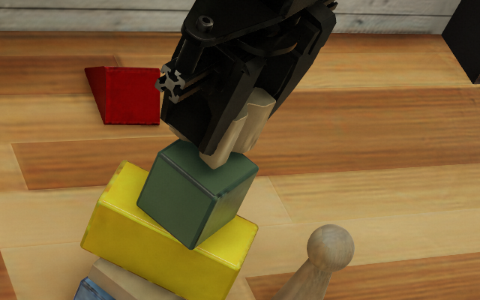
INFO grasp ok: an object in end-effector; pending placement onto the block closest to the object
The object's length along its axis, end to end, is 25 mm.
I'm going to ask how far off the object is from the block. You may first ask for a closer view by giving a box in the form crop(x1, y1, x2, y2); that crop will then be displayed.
crop(120, 60, 290, 230)
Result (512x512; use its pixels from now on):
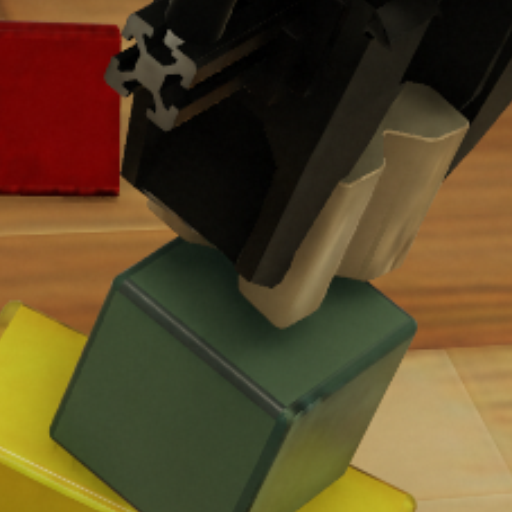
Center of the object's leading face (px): (275, 235)
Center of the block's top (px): (270, 297)
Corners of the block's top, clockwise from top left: (111, 274), (252, 182), (425, 320), (289, 420)
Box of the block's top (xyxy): [111, 182, 425, 420]
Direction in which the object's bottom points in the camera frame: [-0.33, 0.70, 0.64]
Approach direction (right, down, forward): [-0.34, 0.69, 0.64]
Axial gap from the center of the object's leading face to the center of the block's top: 2.5 mm
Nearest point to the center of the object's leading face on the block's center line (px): (277, 284)
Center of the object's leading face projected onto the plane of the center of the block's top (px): (269, 249)
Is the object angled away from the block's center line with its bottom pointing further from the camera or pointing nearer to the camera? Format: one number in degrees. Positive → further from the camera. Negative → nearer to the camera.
0
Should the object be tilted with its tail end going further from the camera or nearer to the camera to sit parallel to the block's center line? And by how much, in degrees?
0 degrees
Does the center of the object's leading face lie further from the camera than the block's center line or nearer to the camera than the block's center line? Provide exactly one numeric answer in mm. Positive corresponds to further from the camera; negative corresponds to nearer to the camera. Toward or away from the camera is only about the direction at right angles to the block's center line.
8.4
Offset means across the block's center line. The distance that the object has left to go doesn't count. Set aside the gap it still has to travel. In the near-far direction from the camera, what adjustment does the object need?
Move it nearer the camera.
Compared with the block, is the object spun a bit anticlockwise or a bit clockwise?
clockwise
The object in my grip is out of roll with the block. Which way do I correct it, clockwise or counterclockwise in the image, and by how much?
Counterclockwise, by 6°.
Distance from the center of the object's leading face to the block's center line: 8.9 mm
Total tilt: 1 degree
